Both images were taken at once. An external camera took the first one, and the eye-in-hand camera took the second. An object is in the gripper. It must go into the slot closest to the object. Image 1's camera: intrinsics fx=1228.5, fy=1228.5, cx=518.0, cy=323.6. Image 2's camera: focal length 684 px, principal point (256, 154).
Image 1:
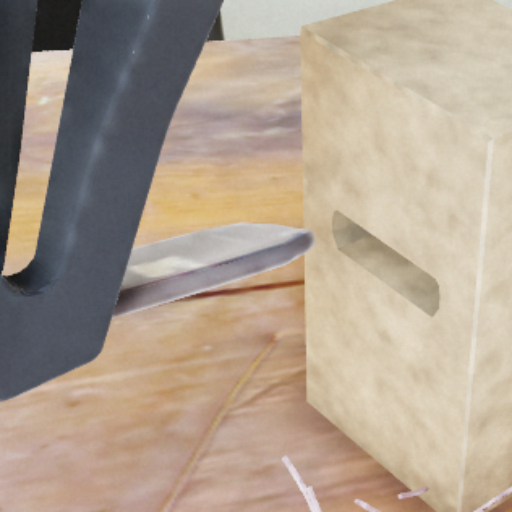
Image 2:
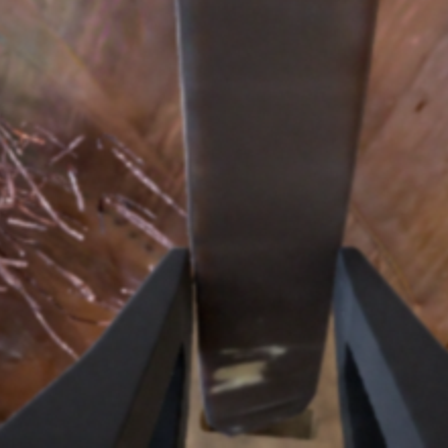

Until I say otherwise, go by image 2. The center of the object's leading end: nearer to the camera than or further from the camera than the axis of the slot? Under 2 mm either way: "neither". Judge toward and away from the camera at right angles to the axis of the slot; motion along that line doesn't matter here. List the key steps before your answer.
Image 2: leading end at (259, 424), slot at (259, 420)
Image 1: leading end at (290, 234), slot at (383, 263)
Let g be the gap along the axis, d the offset away from image 2's camera, and s the offset to the right in image 2
s ≈ -0.1 mm
In image 2 it looks -0.8 mm out along the axis: 0.54 g + 0.84 d = -0.8
In image 1 it looks 11.3 mm out along the axis: 0.85 g + 0.34 d + 0.41 s = 11.3
Solving: g = 18.5 mm, d = -12.8 mm
Final answer: nearer
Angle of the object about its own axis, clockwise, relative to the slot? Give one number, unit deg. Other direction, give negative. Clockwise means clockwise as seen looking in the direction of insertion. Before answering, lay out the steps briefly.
Across its leading end, its midline runs from (223, 434) to (293, 414)
Matched to the slot, that would run from (222, 421) to (295, 427)
So it's rolled about 21° anticlockwise
Final answer: -21
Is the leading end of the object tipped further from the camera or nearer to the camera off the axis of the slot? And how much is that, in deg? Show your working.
If it were straight, the object would be seen about 32° from end-on
It's seen about 26° from end-on
Its rear end leans 32 - 26 = 6° nearer to the camera, so its leading end points further from the camera
Final answer: further, 6 deg
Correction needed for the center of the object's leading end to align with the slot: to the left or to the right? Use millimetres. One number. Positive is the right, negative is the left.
+0.1
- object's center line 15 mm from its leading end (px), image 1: (206, 258)
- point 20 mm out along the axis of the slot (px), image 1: (286, 305)
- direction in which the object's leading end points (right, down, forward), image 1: [0.70, -0.28, 0.66]
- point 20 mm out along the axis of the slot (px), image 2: (261, 367)
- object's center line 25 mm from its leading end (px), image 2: (261, 358)
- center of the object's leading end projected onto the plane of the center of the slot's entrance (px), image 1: (384, 196)
